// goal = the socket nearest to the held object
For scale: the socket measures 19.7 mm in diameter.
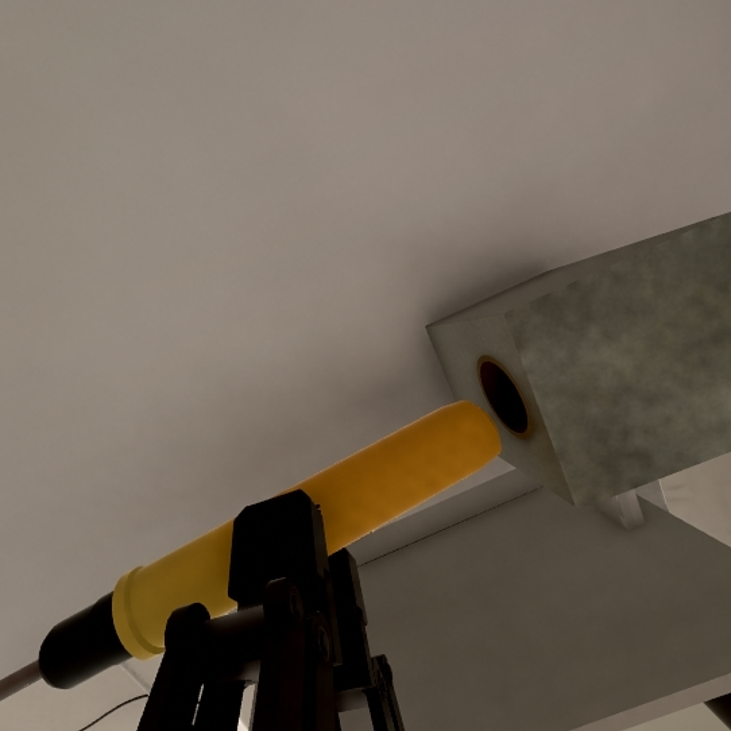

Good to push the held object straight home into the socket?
No. Swing the held object's tail end 5.8° toward the top of the picture and 6.6° away from the viewer, pivoting on its leading end. Move the held object 4.5 mm toward the top of the picture and 2.5 mm toward the viewer. Then slide it straight in.
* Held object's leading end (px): (485,423)
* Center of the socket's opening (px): (502,397)
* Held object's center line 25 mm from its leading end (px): (400,470)
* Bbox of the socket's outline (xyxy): [480, 361, 527, 433]
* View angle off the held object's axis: 67.1°
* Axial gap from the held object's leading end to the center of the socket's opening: 6.0 mm
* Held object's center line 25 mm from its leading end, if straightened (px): (395,461)
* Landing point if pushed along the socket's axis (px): (507,414)
